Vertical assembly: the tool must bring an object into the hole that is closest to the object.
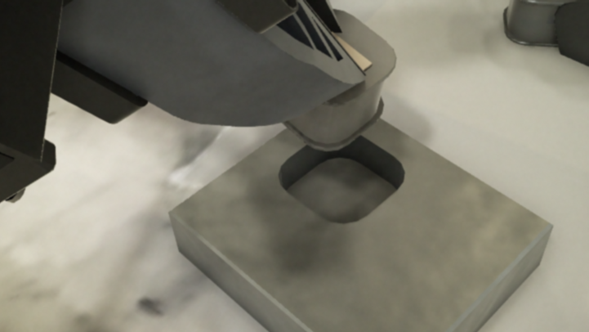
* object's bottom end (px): (325, 103)
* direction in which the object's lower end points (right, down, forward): [-0.09, 0.53, 0.84]
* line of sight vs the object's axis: 39°
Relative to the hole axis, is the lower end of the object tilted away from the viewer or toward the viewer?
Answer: away
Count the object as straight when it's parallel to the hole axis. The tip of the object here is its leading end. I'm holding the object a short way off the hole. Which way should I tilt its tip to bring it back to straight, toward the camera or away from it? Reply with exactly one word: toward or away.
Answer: toward
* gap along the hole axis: 24.6 mm
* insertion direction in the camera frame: [0.03, 0.67, 0.74]
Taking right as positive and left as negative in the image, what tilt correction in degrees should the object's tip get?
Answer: 7°
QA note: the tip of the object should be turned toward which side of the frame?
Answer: Right
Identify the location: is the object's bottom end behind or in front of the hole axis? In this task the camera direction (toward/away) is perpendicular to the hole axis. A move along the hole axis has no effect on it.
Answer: behind
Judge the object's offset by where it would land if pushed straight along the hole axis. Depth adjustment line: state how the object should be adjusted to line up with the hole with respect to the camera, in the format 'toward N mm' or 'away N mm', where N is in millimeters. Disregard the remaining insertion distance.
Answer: toward 3.2 mm
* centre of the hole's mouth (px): (341, 173)
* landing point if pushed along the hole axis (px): (326, 165)
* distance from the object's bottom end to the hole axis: 5.4 mm
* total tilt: 12°
